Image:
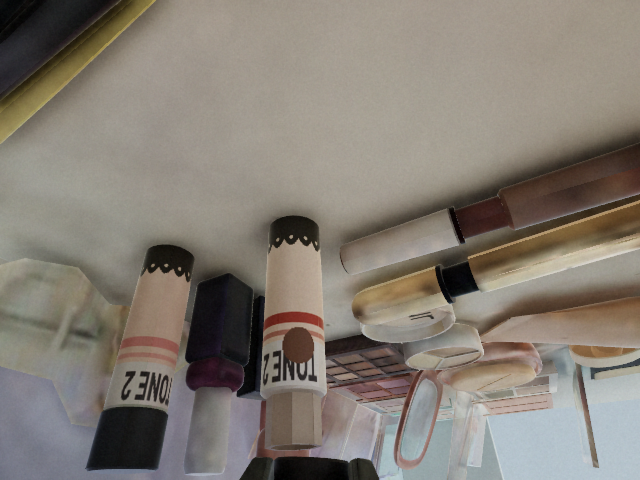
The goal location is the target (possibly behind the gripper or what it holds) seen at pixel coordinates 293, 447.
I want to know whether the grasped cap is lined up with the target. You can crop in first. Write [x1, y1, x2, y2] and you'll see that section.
[240, 340, 380, 480]
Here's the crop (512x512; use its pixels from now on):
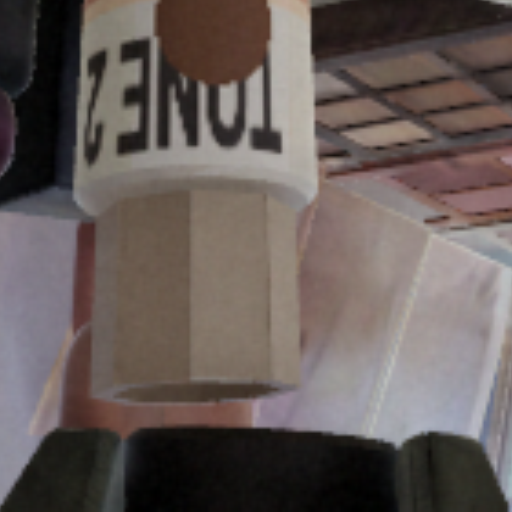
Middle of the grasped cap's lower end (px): [264, 439]
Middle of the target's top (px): [196, 393]
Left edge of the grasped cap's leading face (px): [123, 431]
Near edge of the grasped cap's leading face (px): [267, 427]
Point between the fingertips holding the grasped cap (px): [259, 493]
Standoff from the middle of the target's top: 3.2 mm

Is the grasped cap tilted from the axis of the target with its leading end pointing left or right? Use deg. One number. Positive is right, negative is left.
5

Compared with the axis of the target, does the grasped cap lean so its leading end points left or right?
Right

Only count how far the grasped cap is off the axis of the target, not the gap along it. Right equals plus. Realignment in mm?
-4.8 mm

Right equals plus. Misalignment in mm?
4.8 mm

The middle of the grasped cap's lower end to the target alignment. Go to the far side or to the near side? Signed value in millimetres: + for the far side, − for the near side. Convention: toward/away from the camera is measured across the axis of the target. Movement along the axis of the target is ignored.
1.8
